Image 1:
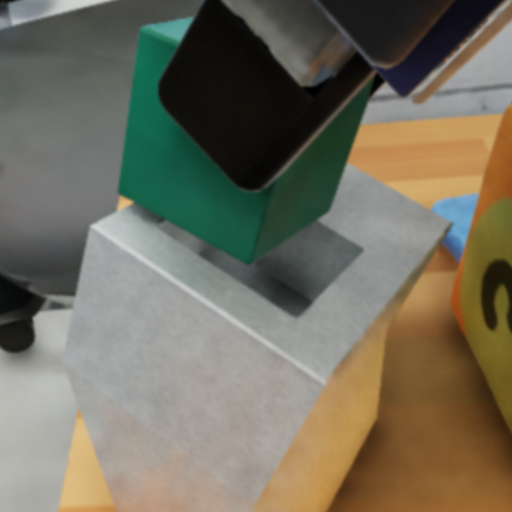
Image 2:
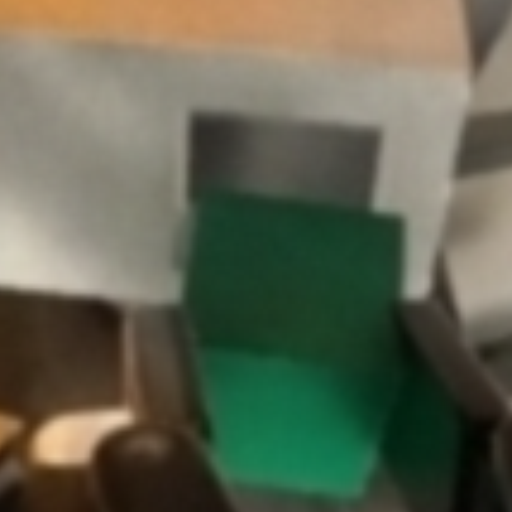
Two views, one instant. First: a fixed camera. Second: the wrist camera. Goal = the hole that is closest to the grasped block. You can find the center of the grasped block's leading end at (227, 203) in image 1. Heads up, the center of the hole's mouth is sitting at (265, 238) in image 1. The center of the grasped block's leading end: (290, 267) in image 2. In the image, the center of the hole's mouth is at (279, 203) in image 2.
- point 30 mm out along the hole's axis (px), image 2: (267, 347)
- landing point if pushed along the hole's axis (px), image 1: (221, 219)
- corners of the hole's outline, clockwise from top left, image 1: (154, 226), (241, 174), (365, 249), (296, 319)
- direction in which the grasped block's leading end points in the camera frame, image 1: [-0.19, 0.78, 0.60]
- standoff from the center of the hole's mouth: 0.004 m
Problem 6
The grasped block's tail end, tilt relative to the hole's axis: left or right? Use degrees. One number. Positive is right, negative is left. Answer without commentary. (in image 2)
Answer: -0.9
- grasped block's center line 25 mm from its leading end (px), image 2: (276, 402)
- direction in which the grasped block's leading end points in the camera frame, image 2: [0.19, -0.69, 0.69]
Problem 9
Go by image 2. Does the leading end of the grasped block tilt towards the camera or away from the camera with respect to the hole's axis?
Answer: towards
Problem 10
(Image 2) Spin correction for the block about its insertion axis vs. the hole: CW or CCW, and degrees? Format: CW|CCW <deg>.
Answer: CCW 3.0
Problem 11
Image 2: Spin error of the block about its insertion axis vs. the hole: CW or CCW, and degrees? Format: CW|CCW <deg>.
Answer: CW 3.0
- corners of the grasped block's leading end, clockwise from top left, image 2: (201, 182), (407, 213), (369, 343), (184, 315)
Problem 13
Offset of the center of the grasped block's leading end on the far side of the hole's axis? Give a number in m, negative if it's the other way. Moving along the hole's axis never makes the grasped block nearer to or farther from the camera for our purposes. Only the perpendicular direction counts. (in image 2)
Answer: 0.009
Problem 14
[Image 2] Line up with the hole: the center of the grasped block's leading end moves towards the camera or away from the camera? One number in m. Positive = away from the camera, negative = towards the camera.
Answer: -0.009
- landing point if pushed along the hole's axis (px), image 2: (291, 251)
